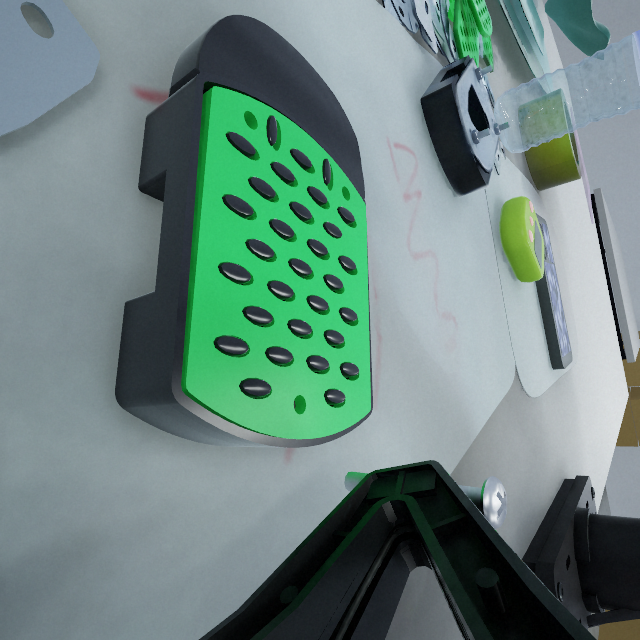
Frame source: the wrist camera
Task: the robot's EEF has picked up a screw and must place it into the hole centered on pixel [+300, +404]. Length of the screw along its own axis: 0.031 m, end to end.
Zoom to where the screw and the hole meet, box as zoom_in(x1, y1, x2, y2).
zoom_in(200, 360, 470, 630)
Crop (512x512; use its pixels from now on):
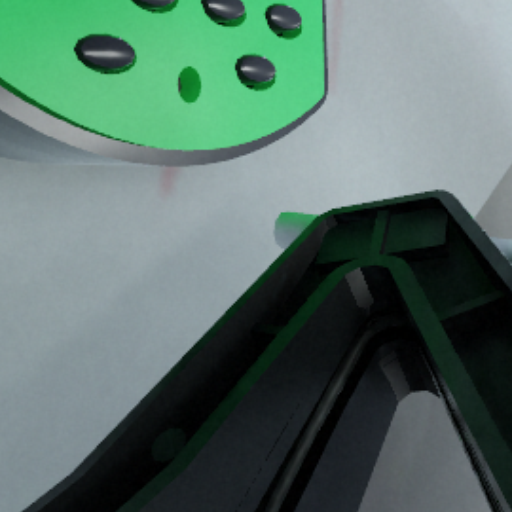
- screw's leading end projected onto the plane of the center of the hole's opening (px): (204, 224)
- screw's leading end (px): (285, 229)
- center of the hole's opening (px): (189, 84)
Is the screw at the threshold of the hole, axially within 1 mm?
no
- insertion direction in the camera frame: [-0.79, 0.16, 0.59]
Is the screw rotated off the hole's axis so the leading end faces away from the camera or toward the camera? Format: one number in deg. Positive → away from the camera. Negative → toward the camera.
5
